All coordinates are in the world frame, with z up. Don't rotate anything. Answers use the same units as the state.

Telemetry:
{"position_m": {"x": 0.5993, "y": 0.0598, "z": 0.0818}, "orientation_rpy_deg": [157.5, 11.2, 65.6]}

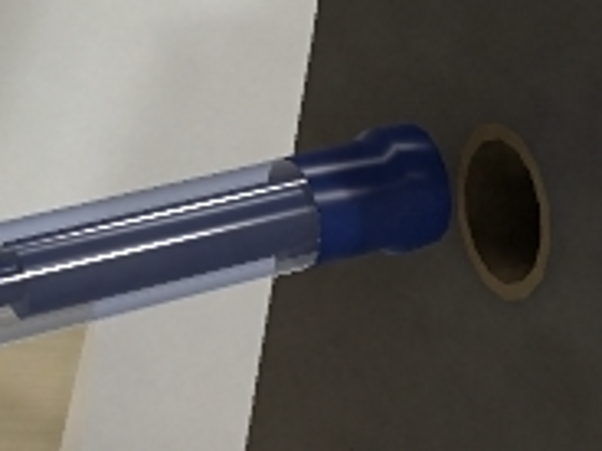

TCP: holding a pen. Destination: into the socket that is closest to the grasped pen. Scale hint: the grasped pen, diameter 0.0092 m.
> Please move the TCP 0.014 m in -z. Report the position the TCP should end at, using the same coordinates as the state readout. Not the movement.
{"x": 0.5993, "y": 0.0598, "z": 0.0678}
